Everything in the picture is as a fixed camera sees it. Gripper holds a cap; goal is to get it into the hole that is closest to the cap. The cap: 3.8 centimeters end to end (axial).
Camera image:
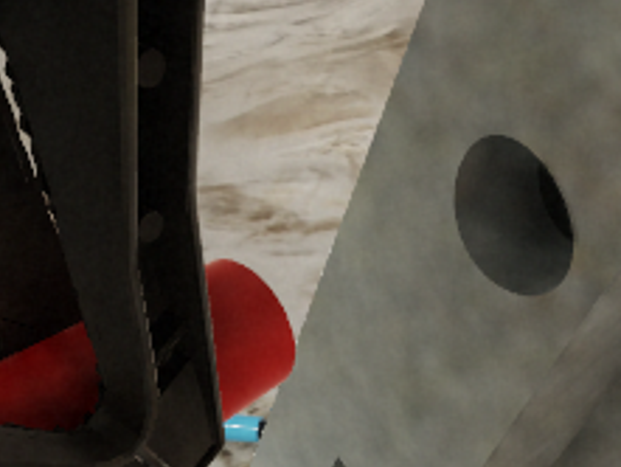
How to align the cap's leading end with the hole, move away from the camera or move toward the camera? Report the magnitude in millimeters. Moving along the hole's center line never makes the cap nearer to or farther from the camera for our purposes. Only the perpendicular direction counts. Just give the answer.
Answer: 3.5 mm toward

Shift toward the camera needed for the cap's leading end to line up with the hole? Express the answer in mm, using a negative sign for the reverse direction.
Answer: 3.5

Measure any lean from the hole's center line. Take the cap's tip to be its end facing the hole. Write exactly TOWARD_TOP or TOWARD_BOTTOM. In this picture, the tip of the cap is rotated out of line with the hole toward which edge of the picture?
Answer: TOWARD_TOP

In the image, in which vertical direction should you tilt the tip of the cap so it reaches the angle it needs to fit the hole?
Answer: Down

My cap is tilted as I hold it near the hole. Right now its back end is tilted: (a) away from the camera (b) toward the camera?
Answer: b

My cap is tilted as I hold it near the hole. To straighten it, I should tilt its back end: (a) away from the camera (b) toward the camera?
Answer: a

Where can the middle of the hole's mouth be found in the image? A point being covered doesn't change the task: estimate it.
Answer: [510, 218]

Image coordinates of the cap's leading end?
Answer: [245, 323]

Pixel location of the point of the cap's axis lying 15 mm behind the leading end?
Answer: [141, 383]

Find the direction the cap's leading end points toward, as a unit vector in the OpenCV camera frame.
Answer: [0.64, -0.44, 0.63]

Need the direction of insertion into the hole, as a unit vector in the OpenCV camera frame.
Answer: [0.76, -0.36, 0.54]

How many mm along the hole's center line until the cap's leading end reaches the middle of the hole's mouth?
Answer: 38.2 mm

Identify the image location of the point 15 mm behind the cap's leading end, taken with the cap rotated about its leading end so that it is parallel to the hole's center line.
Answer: [126, 372]

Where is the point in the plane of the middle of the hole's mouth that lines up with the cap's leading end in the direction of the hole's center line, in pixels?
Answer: [491, 220]

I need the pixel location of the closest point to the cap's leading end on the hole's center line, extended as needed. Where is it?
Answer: [261, 323]

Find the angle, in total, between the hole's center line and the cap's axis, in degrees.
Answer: 10
